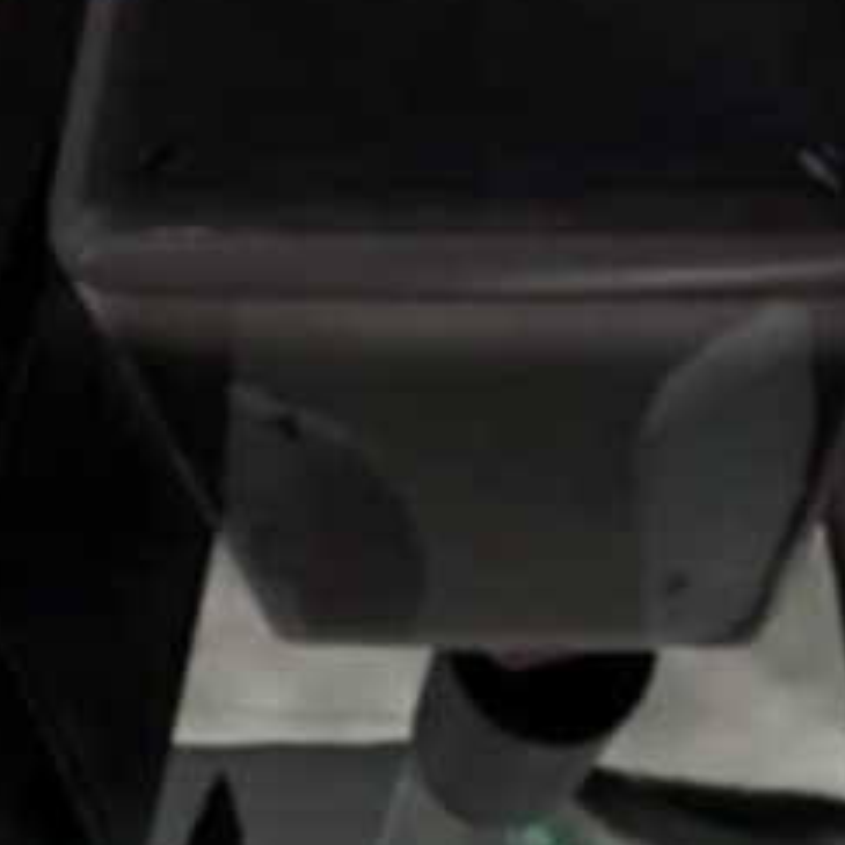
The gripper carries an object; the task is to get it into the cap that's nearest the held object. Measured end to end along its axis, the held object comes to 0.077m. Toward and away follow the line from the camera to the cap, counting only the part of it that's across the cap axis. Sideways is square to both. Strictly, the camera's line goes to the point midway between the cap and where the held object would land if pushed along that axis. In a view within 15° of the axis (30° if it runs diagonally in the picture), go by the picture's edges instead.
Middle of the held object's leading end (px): (526,575)
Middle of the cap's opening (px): (553,629)
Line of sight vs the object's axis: 16 degrees
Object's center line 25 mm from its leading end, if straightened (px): (584,445)
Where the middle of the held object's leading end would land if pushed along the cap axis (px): (503,627)
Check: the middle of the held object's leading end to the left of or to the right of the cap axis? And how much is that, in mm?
3 mm left
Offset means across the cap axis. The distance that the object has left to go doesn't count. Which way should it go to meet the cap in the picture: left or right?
Right
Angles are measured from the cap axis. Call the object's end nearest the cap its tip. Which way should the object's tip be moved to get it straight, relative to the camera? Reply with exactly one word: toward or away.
toward
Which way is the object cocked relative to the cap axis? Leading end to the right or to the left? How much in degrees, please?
7 degrees right
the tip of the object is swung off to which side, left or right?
right
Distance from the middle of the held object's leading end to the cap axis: 4 mm
